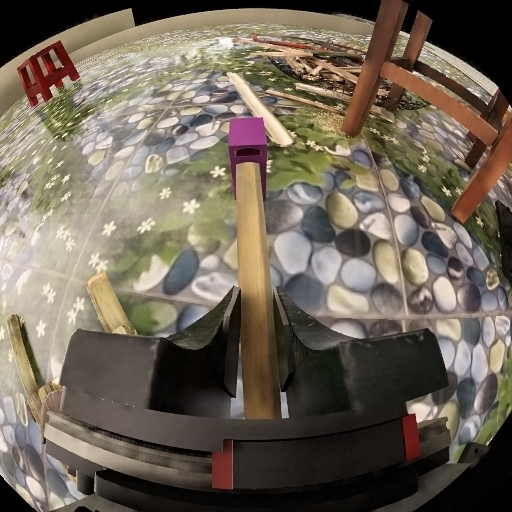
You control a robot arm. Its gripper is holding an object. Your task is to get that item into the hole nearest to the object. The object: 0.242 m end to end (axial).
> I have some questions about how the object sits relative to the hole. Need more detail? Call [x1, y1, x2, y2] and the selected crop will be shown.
[200, 130, 300, 230]
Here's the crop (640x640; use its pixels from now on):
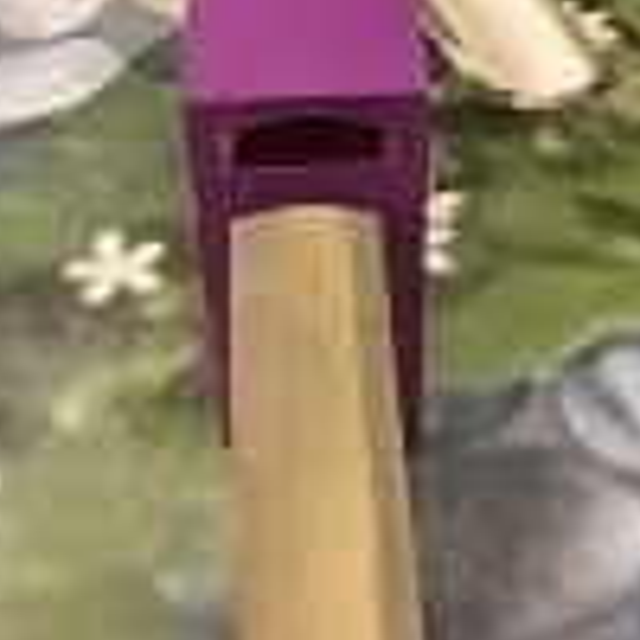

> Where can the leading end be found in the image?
[304, 223]

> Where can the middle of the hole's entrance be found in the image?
[307, 141]

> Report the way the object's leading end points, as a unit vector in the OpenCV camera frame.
[-0.06, -0.89, 0.46]

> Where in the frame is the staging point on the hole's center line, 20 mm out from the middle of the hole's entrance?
[311, 222]

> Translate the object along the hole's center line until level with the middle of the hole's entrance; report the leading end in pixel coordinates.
[301, 160]

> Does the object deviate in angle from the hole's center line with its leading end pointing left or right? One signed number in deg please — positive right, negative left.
0

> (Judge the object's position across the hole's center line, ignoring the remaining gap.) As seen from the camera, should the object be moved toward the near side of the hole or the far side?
near

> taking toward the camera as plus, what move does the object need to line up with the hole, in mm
+3.8 mm

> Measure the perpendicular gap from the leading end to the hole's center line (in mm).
3.9 mm
